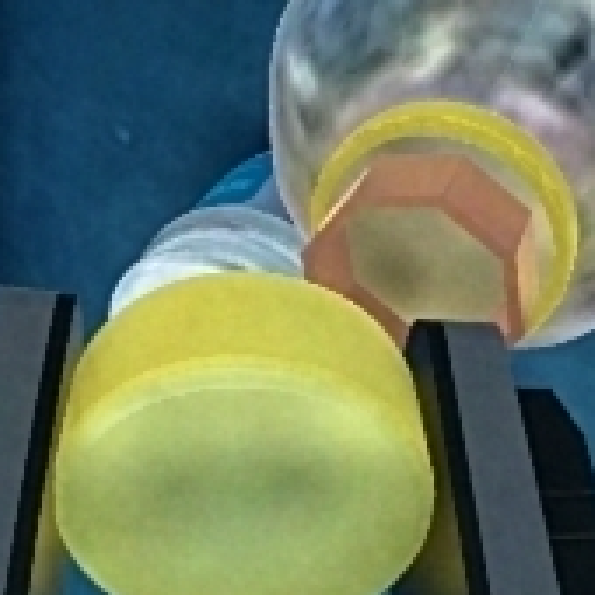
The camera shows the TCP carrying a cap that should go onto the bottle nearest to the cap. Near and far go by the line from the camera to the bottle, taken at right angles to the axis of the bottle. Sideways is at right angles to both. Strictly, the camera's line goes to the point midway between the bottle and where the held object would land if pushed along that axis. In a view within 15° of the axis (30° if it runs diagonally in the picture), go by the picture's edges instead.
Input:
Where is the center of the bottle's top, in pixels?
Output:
(411, 295)
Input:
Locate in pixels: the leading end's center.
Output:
(243, 409)
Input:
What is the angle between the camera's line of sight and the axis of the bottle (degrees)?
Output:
35
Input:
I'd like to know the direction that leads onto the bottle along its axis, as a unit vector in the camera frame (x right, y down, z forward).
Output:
[0.30, -0.41, 0.86]
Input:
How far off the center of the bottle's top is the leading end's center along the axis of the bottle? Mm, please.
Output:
23 mm
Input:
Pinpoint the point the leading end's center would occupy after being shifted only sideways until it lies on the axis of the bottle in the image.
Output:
(338, 435)
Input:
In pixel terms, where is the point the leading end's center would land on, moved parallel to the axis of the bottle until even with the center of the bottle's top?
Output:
(330, 276)
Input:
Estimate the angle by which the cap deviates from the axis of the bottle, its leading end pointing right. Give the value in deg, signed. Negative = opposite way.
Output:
-20
